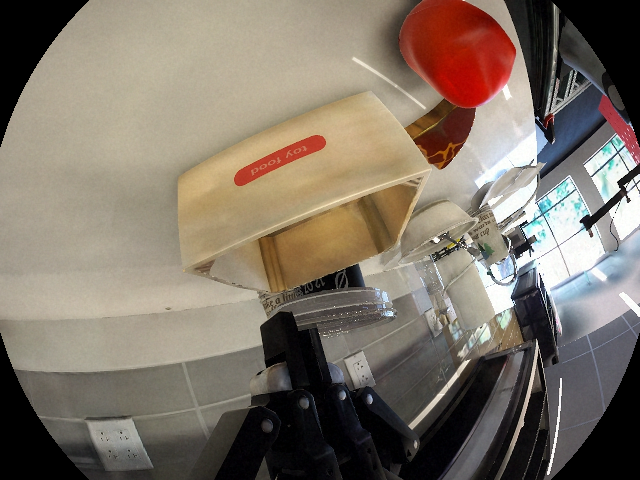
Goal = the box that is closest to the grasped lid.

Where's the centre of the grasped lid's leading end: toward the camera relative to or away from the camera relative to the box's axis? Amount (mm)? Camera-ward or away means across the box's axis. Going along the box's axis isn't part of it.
Unclear from this view: somewhere between 11 mm toward and 1 mm toward. I'd look again from closer, or from another side.
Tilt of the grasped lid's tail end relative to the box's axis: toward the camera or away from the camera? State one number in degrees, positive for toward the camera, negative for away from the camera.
8
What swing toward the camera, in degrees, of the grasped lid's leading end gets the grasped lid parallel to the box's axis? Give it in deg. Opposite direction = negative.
8
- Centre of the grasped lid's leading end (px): (329, 304)
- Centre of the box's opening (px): (323, 255)
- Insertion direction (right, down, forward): [-0.33, -0.87, 0.36]
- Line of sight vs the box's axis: 73°
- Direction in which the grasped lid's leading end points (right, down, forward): [-0.15, -0.86, 0.48]
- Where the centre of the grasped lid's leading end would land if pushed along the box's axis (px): (312, 256)
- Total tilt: 13°
